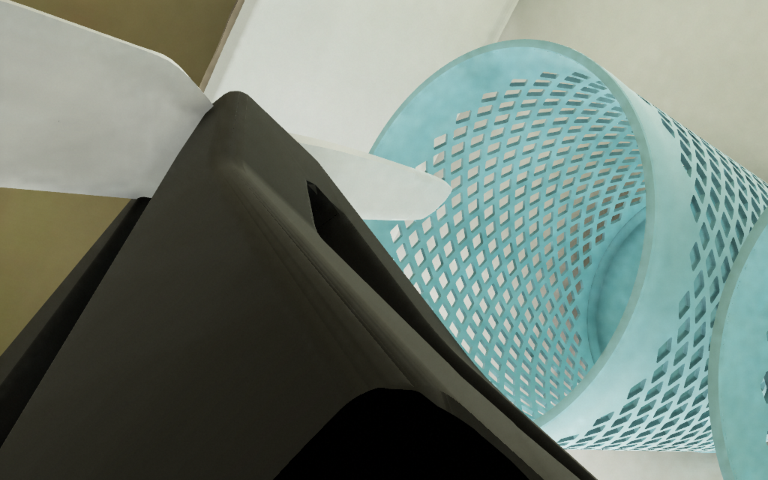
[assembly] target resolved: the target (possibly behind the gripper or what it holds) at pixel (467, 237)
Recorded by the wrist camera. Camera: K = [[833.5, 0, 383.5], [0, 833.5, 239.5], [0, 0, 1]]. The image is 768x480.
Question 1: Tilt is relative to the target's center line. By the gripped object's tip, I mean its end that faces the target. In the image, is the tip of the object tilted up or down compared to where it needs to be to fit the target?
up
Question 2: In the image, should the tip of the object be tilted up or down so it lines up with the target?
down
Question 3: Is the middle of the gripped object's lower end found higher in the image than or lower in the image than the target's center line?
Higher
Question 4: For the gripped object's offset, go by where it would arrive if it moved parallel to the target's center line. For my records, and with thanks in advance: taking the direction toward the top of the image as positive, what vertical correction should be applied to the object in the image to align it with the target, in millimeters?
-5.3 mm
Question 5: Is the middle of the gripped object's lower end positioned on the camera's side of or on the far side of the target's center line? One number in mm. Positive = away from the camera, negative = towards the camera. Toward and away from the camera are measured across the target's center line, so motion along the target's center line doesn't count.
-1.6
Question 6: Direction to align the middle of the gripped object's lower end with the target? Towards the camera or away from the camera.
Away
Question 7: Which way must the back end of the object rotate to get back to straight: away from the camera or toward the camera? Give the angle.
Away from the camera, 30°
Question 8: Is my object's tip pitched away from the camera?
Yes.
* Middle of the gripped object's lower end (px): [437, 201]
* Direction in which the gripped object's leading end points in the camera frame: [0.35, 0.01, 0.94]
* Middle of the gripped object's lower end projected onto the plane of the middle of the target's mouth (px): [479, 216]
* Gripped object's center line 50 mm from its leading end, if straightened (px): [234, 131]
